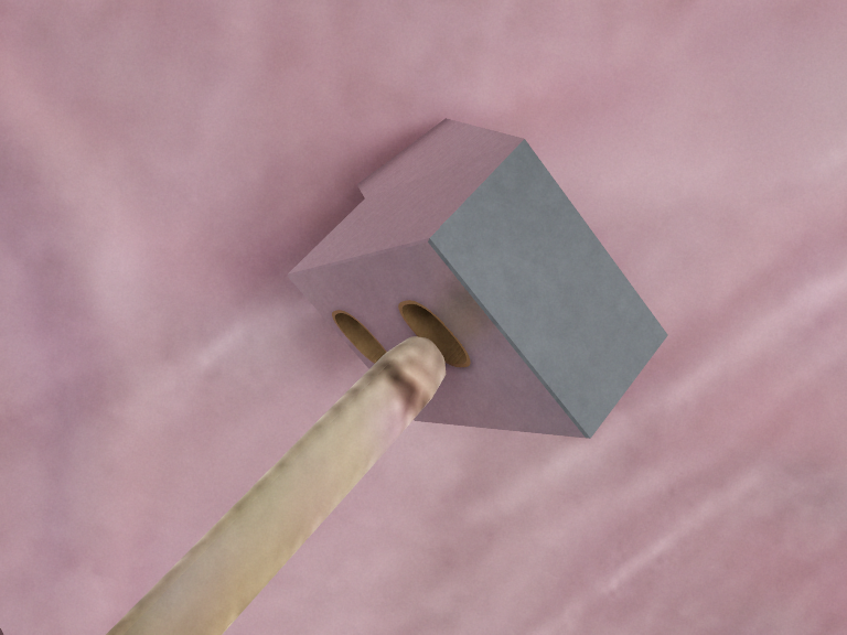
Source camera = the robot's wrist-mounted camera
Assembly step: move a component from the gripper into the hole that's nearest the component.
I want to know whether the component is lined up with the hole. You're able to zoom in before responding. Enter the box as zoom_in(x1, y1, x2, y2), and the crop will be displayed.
zoom_in(220, 240, 520, 540)
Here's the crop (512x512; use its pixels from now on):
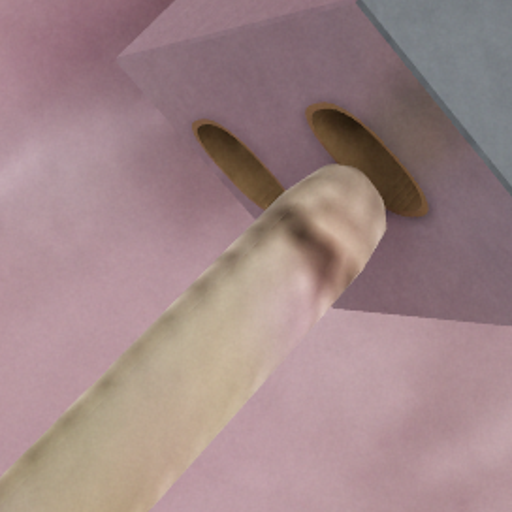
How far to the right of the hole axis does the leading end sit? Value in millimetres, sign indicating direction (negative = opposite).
2.2
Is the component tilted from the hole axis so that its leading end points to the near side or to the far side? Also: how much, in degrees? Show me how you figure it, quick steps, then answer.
If it were straight, the component would be seen about 68° from end-on
It's seen about 54° from end-on
Its back end leans 68 - 54 = 14° to the near side, so its leading end points to the far side
Answer: Far side, 14°
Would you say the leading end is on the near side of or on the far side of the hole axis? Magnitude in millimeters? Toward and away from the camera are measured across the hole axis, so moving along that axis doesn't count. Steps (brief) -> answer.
Leading end at (361, 190), hole at (366, 160)
Gap along the axis ≈ 2.4 mm
Pushed straight in, it lands at (372, 178)
Its miss has a component of 9.4 px to the far side
Scale that way ≈ 2.82 px/mm
Offset = 9.4 / 2.82 = 3.3 mm
Answer: Far side, 3.3 mm
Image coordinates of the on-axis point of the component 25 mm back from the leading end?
(251, 307)
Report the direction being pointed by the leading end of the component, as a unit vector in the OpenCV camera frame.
[0.56, -0.57, 0.61]
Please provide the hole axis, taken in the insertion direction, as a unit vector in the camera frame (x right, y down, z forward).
[0.62, -0.68, 0.39]
